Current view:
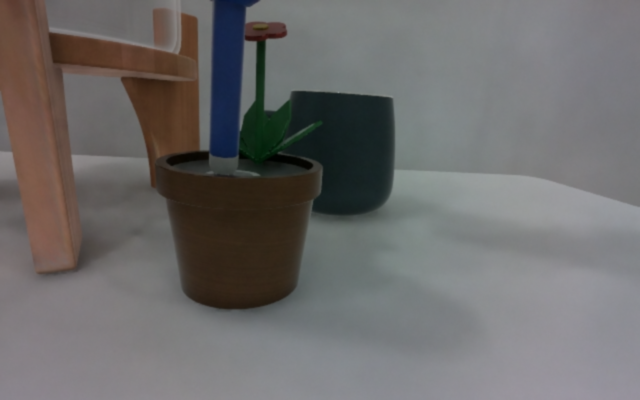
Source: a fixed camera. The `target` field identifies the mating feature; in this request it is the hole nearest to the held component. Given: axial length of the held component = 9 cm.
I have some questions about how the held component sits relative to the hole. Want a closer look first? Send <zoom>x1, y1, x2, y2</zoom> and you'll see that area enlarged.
<zoom>150, 80, 280, 210</zoom>
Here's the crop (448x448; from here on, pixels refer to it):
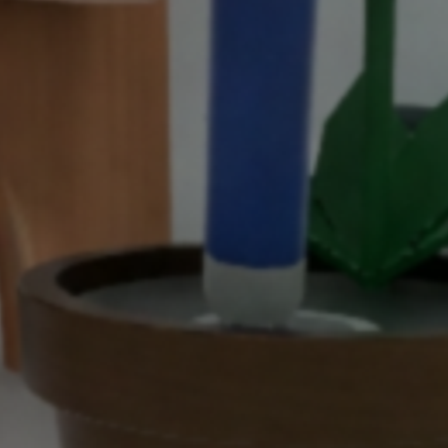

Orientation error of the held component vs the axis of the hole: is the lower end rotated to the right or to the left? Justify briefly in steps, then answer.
Lower end at [253, 315]
30 mm back along its center line: [263, 40]
If it were straight, that would be at [251, 37]
The difference has a component of 11.5 px to the right
At about 9.9 px/mm, that's 11.5 / 9.9 = 1.2 mm
Its top leans asin(1.2 / 30) = 2° that way, so its lower end points to the left
=> Left

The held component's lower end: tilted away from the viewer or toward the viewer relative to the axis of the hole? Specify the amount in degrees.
Away, 8°

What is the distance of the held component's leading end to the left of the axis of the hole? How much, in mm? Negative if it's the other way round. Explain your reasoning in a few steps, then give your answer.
Lower end at [253, 315], hole at [283, 328]
Gap along the axis ≈ 1.6 mm
Pushed straight in, it lands at [253, 328]
Its miss has a component of 30.4 px to the left
Scale that way ≈ 9.11 px/mm
Offset = 30.4 / 9.11 = 3.3 mm
=> 3.3

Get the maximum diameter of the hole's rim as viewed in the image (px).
136 px

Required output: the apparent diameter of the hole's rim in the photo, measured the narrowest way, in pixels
27 px

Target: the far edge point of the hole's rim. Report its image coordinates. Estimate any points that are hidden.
[282, 315]

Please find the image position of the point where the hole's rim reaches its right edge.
[350, 329]

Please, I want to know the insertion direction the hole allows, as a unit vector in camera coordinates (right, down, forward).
[-0.07, 0.96, 0.26]

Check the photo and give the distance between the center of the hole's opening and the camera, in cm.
14.5 cm

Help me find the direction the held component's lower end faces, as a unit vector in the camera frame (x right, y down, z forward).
[-0.13, 0.92, 0.37]

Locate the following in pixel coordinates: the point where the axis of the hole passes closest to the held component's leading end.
[283, 315]
